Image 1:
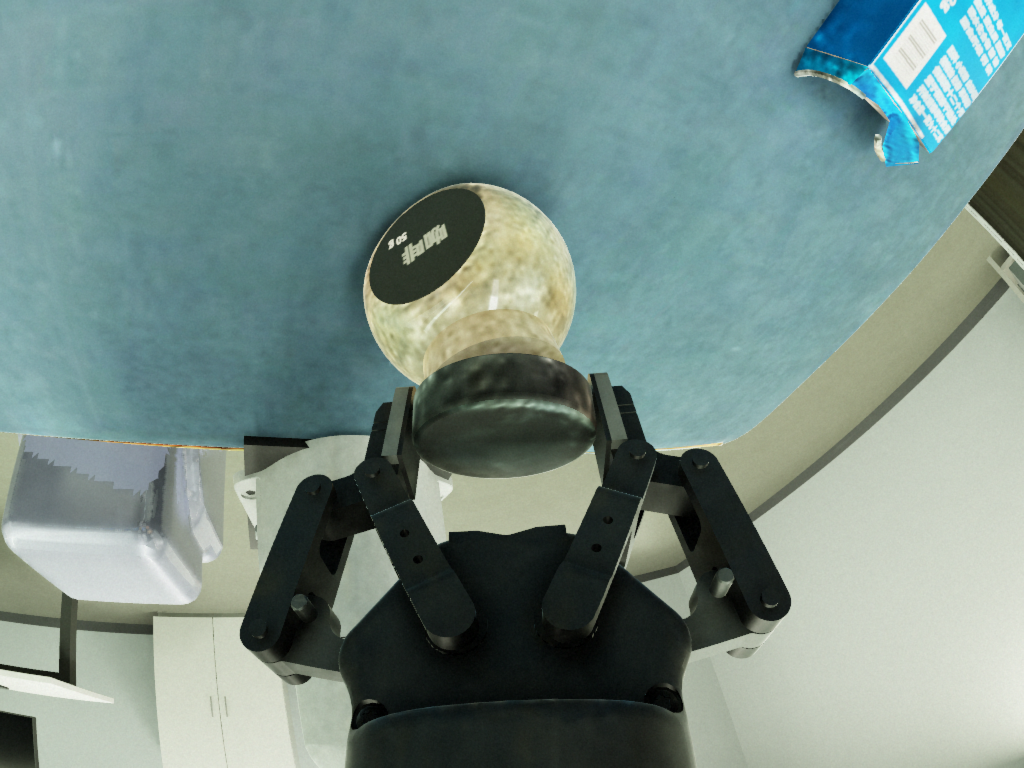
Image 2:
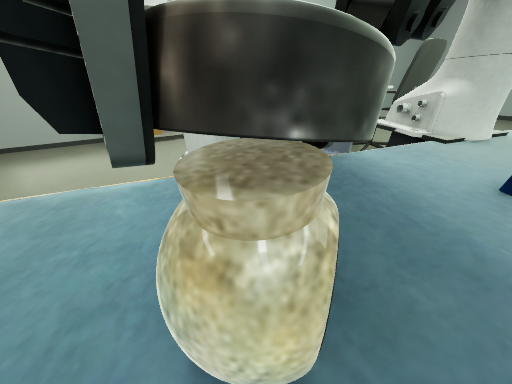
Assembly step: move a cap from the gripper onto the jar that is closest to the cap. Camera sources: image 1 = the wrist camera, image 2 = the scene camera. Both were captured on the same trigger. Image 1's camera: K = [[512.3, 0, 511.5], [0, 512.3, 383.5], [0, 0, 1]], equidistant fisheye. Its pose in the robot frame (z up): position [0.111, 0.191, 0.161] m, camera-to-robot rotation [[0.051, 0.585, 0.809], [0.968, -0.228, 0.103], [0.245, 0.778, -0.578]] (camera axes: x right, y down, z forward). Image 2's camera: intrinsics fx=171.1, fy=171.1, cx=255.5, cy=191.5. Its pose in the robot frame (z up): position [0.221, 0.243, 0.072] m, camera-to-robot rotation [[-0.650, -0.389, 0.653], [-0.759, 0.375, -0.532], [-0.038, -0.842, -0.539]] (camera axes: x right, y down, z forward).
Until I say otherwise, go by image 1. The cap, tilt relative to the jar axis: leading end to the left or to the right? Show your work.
Leading end at x=502, y=404
10 mm back along its center line: x=504, y=429
If it were straight, that would be at x=509, y=427
The difference has a component of 5.6 px to the left
At about 2.84 px/mm, that's 5.6 / 2.84 = 2.0 mm
Its tail end leans asin(2.0 / 10) = 12° that way, so its leading end points to the right
Answer: Right
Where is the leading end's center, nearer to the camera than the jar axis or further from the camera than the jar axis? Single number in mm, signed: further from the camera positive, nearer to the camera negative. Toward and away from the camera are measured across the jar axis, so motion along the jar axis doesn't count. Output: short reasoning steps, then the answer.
Image 1: leading end at x=502, y=404, jar at x=497, y=386
Image 2: leading end at x=255, y=129, jar at x=252, y=157
Let g be the gap along the axis, d the offset away from image 1's camera, and s the offset to the right in image 1
s ≈ 0.1 mm
In image 1 it looks 6.9 mm out along the axis: 0.81 g + 0.58 d = 6.9
In image 2 it looks 1.4 mm across the axis (right is positive): -0.69 d - 0.72 s = 1.4
Solving: g = 10.0 mm, d = -2.1 mm
Answer: -2.1
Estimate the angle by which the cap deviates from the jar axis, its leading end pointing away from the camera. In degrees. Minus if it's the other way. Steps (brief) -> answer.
If it were straight, the cap would be seen about 57° from end-on
It's seen about 60° from end-on
Its tail end leans 60 - 57 = 3° further from the camera, so its leading end points nearer to the camera
Answer: -3
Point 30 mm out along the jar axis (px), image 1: x=517, y=454
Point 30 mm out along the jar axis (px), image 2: x=247, y=51
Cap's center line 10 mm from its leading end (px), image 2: x=257, y=94
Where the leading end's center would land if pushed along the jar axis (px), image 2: x=256, y=158
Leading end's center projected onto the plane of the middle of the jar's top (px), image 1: x=496, y=382
